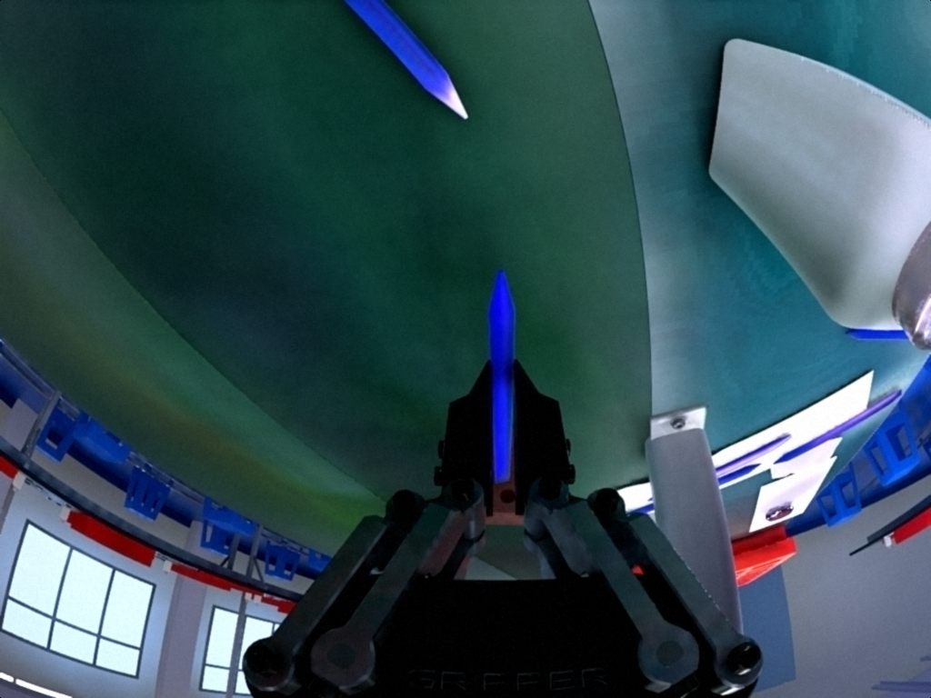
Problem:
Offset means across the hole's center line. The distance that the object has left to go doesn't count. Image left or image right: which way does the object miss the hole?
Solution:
Image left

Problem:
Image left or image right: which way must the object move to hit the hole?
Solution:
Image right

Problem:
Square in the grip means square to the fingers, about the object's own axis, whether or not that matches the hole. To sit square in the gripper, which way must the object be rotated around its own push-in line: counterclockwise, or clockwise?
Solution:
It must be rotated clockwise, by 14 degrees.

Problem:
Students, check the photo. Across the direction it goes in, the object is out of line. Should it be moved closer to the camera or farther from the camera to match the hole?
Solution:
Closer

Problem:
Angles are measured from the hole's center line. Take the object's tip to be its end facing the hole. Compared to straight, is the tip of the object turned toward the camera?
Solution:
No

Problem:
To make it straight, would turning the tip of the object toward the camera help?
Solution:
Yes

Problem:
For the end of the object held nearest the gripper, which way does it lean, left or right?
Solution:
left

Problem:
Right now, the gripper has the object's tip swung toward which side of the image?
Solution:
Right

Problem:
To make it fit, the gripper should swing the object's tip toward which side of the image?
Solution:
Left
